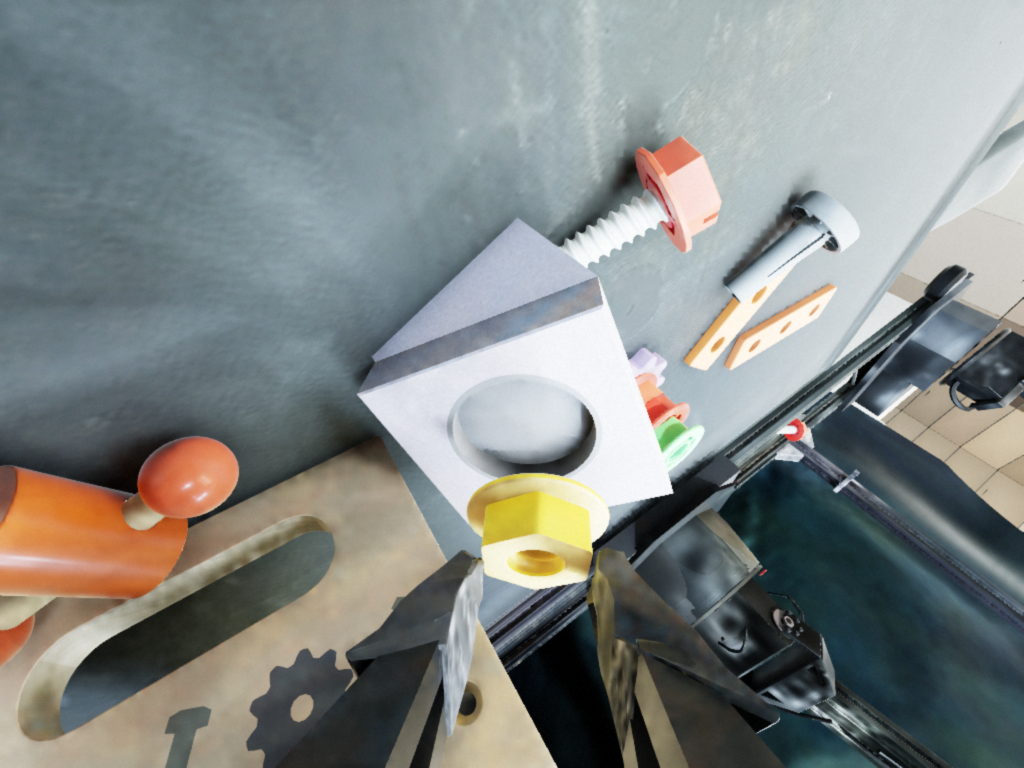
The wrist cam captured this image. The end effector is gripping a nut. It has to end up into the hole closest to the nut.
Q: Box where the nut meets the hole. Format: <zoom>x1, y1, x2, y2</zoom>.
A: <zoom>390, 270, 690, 570</zoom>
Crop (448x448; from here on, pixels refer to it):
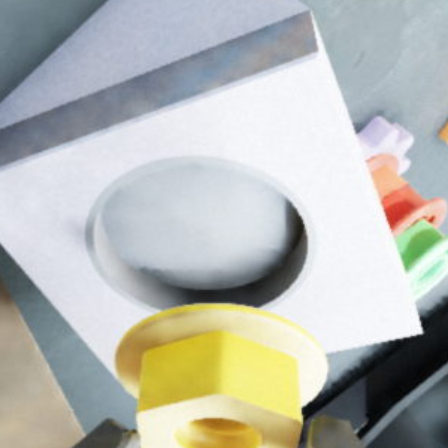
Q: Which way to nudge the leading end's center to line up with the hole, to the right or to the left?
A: Left
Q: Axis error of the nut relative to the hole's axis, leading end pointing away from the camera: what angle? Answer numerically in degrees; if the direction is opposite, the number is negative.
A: -4.1
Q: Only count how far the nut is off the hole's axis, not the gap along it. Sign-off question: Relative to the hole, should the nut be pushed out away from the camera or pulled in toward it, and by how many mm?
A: In toward the camera, 4.1 mm
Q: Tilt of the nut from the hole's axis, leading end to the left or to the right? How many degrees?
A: Left, 0.6 degrees
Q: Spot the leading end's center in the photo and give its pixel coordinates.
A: [219, 363]
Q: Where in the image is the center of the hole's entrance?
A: [199, 248]
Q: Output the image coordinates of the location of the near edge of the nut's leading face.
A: [225, 300]
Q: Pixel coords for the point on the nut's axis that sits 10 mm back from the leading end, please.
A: [218, 422]
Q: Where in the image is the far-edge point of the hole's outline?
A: [196, 317]
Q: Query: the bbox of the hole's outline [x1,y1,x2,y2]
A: [93, 163, 308, 317]
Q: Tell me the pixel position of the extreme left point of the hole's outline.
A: [93, 241]
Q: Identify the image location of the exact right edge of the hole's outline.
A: [307, 255]
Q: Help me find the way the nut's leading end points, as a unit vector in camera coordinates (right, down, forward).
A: [0.07, -0.67, 0.74]
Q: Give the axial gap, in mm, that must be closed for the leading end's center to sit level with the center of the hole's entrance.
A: 22.1 mm
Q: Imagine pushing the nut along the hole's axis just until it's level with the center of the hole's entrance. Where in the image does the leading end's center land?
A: [223, 265]
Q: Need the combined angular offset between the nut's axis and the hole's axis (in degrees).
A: 4.2 degrees
